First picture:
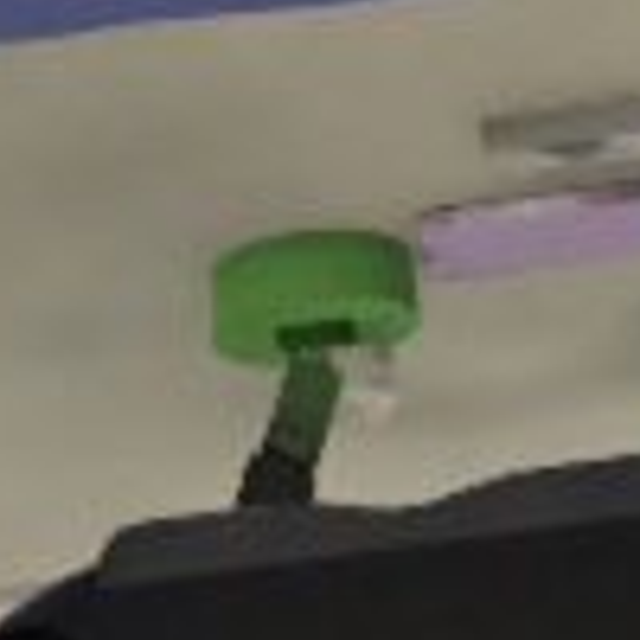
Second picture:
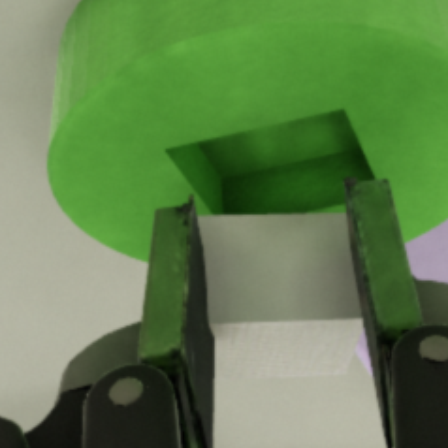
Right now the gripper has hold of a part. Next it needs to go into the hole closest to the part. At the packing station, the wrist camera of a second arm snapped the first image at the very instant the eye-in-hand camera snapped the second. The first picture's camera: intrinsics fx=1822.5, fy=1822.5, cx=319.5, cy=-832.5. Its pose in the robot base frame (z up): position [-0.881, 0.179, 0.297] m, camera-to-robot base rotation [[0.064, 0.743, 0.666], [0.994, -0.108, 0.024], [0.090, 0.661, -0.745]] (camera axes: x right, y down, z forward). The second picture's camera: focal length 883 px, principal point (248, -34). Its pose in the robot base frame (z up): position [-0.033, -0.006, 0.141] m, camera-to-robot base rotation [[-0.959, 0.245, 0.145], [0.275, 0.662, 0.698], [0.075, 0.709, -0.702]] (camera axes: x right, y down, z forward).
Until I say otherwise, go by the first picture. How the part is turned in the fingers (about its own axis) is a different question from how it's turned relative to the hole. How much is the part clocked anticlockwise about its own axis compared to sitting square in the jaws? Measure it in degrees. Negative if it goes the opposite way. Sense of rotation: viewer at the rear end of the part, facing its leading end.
-11.7
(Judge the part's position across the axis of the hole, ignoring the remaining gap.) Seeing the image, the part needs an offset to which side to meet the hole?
The left
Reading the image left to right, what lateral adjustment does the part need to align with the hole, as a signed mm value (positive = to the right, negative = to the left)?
-13.1 mm
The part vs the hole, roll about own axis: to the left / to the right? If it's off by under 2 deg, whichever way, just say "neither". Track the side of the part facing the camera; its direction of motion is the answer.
Right
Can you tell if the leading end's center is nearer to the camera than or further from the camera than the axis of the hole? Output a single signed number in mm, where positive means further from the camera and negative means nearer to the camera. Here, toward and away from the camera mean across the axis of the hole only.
6.2
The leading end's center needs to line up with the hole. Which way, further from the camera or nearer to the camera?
Nearer
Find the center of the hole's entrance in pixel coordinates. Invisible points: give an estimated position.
(316, 334)
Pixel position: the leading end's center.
(349, 357)
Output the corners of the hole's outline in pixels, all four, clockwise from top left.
(273, 326), (353, 316), (357, 343), (280, 352)
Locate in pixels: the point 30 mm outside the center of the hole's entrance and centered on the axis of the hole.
(322, 418)
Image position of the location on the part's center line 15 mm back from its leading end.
(353, 399)
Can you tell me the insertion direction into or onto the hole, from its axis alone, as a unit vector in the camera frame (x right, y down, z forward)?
[-0.09, -0.66, 0.75]
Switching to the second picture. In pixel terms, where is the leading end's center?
(267, 247)
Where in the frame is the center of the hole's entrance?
(279, 173)
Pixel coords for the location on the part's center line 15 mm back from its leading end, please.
(274, 322)
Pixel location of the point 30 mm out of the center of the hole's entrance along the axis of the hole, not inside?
(296, 326)
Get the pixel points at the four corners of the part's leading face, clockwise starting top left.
(196, 215), (352, 212), (328, 275), (189, 279)
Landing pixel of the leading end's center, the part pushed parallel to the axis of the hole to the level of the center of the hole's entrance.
(263, 211)
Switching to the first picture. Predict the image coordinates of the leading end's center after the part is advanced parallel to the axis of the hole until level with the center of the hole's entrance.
(347, 336)
